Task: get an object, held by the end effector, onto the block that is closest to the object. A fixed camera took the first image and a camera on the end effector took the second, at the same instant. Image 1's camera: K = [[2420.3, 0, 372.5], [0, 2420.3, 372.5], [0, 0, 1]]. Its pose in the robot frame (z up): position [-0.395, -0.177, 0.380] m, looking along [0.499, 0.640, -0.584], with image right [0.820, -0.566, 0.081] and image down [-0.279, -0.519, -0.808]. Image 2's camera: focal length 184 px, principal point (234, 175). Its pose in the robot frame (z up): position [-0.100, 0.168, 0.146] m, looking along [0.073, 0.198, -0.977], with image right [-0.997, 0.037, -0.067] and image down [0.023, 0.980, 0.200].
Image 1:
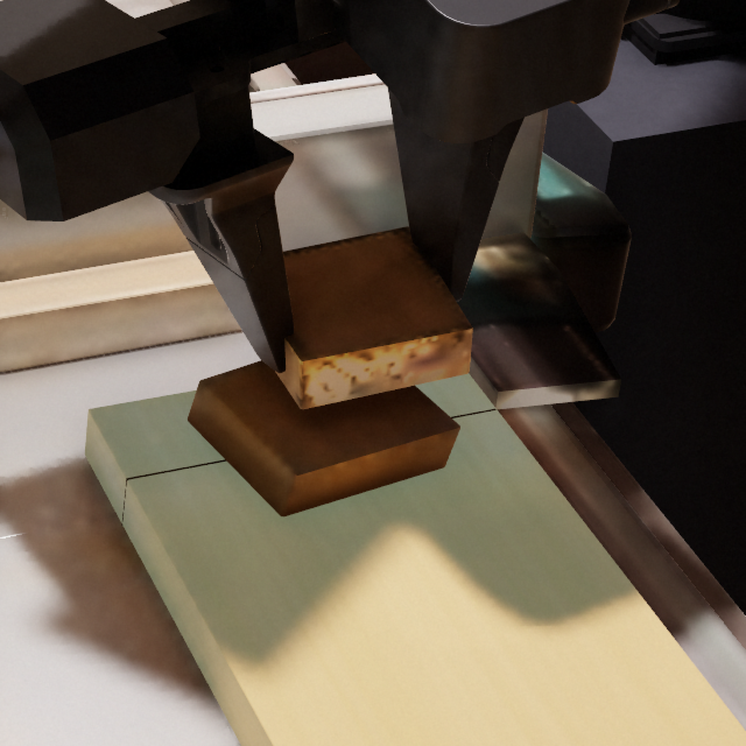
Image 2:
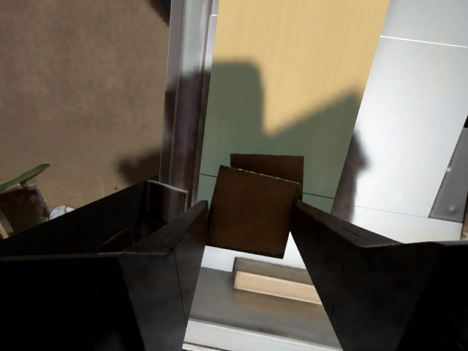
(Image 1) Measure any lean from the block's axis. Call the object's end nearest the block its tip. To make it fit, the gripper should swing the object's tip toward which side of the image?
Left

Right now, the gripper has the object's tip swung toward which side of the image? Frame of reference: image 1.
Right

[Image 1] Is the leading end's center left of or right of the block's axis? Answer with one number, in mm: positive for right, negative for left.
4

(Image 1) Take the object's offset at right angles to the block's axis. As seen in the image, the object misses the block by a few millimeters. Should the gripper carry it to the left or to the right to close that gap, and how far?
To the left, 4 mm

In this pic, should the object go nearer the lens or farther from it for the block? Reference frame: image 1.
Nearer

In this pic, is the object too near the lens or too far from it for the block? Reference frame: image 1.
Too far

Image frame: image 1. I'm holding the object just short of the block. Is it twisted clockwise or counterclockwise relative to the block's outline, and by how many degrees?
Clockwise, 15.5 degrees.

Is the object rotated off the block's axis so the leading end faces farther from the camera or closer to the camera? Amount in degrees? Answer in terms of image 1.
Farther, 1.2 deg

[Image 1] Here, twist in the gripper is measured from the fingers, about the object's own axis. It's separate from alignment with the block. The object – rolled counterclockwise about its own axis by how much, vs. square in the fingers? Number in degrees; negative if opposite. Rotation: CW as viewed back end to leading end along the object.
-14.6

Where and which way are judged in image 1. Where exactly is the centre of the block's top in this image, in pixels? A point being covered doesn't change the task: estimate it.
(329, 401)

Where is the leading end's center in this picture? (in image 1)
(352, 342)

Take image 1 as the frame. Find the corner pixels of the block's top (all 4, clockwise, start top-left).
(196, 378), (353, 326), (462, 425), (301, 483)

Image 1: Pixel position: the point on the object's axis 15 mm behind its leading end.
(353, 292)

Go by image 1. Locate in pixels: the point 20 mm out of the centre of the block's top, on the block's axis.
(335, 334)

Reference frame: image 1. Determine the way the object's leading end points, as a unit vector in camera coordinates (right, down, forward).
[-0.01, 0.80, 0.60]

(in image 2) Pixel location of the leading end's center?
(247, 207)

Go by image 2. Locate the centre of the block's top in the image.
(266, 188)

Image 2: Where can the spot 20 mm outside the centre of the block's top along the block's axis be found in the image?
(270, 198)

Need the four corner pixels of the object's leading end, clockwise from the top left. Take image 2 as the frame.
(219, 163), (295, 181), (273, 248), (203, 233)

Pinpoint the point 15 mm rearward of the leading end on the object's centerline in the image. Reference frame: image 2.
(249, 217)

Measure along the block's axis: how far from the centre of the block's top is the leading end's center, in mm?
7 mm

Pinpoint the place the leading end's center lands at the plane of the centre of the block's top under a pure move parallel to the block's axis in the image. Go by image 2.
(247, 203)

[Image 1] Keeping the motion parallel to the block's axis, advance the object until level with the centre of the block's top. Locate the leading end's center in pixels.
(350, 366)

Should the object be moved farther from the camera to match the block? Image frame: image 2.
No

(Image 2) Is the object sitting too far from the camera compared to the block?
Yes
